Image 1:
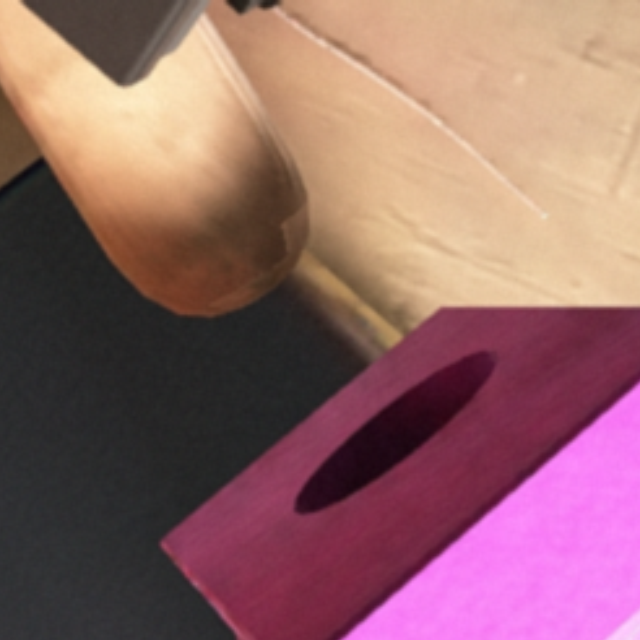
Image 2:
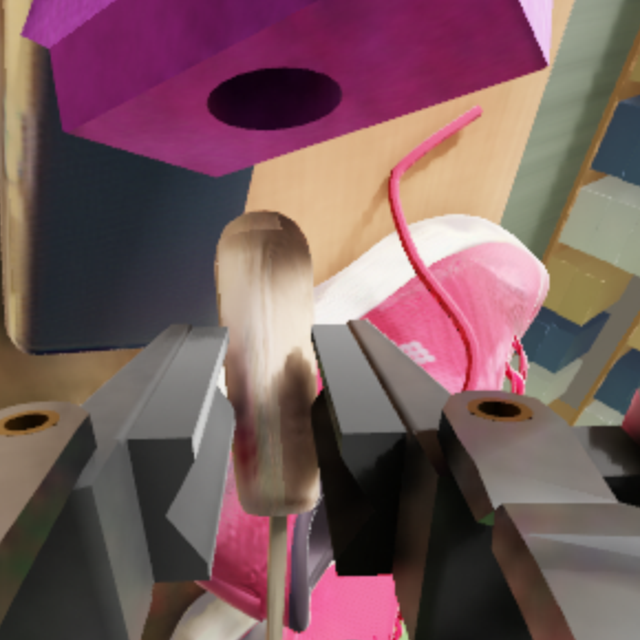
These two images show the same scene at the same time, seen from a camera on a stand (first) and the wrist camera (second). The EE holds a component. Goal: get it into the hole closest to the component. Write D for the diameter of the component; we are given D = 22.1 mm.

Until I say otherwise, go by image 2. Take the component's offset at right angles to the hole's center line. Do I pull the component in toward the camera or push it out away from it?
Pull it in toward the camera, 5 mm.

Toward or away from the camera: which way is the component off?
Away from the camera

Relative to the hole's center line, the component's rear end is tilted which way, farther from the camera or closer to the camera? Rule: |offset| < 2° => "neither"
closer

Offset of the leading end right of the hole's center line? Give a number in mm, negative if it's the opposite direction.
-5

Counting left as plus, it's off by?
5 mm

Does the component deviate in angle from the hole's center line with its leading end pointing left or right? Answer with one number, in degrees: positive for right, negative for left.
0

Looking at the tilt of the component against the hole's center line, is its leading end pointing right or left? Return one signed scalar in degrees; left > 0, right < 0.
0
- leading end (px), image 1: (257,293)
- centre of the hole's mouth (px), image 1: (394,430)
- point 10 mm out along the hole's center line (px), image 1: (337,358)
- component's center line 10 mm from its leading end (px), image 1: (206,214)
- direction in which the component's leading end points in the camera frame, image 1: [0.49, 0.81, 0.33]
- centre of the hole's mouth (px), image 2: (274,103)
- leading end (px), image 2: (260,216)
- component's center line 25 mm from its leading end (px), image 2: (267,329)
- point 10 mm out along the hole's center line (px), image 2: (278,157)
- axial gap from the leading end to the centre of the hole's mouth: 20 mm
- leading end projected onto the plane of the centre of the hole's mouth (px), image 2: (253,115)
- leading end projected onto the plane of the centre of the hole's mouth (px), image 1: (369,434)
